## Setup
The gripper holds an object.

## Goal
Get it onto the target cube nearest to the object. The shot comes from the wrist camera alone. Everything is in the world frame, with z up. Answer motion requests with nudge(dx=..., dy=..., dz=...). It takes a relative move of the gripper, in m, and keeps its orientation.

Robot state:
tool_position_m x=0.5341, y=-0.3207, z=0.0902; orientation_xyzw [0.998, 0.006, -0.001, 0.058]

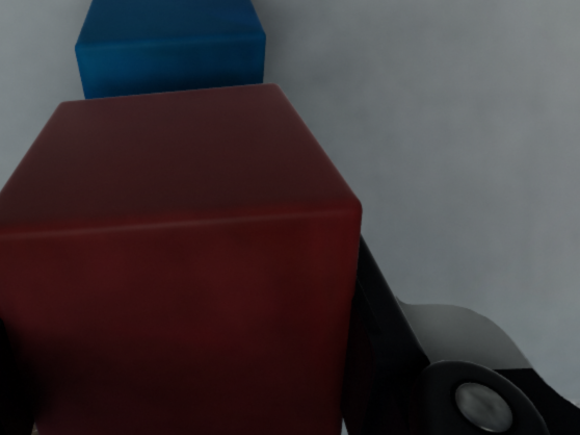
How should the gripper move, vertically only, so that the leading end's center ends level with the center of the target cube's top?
nudge(dx=0.0000, dy=0.0000, dz=-0.0249)

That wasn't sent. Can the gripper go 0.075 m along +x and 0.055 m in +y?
nudge(dx=0.0750, dy=0.0550, dz=0.0000)
